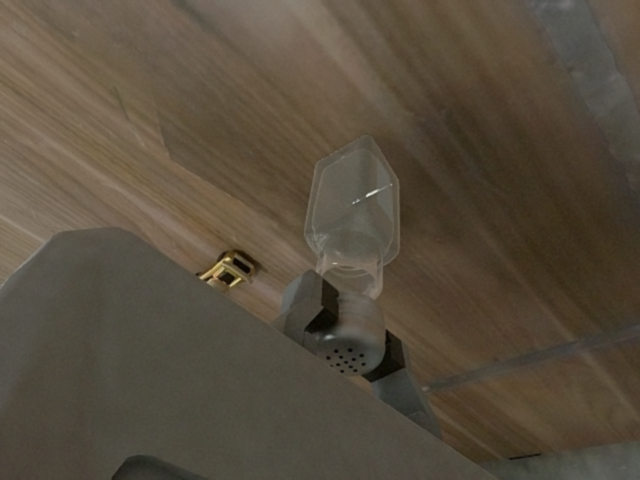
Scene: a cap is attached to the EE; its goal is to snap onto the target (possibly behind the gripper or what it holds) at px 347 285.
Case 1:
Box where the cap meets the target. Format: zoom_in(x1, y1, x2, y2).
zoom_in(280, 250, 430, 400)
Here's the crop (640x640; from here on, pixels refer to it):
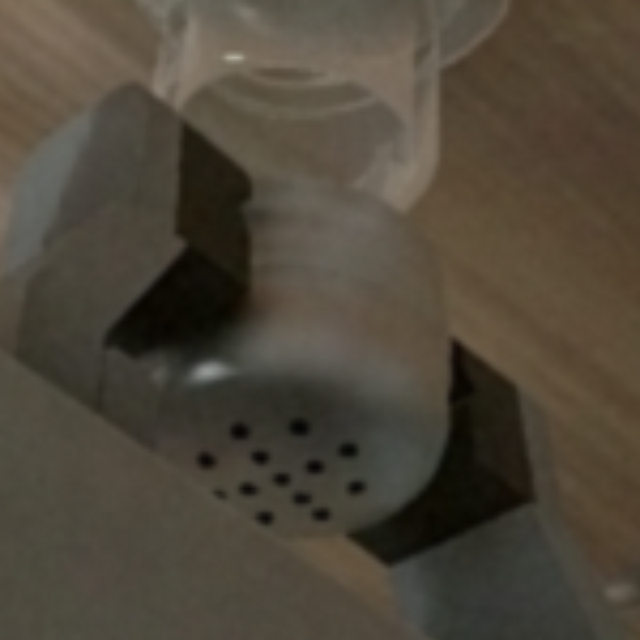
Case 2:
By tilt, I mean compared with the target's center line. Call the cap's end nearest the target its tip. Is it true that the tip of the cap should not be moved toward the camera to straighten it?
No
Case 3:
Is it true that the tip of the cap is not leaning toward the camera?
Yes
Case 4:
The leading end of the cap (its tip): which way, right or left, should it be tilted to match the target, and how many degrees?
Right, 2.9°
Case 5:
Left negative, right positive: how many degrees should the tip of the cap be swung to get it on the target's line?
2.9°
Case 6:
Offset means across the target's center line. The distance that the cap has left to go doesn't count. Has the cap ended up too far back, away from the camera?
Yes
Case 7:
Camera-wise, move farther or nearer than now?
Nearer
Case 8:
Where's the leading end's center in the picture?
(283, 290)
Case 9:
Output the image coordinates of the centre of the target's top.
(290, 152)
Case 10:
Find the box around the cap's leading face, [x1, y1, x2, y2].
[125, 176, 444, 391]
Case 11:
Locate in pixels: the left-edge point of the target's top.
(142, 138)
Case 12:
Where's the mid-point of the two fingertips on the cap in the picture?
(293, 267)
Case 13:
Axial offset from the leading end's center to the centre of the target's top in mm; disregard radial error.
9 mm
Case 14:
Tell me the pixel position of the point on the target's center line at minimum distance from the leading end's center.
(284, 222)
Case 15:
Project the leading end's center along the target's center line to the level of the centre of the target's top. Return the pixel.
(289, 220)
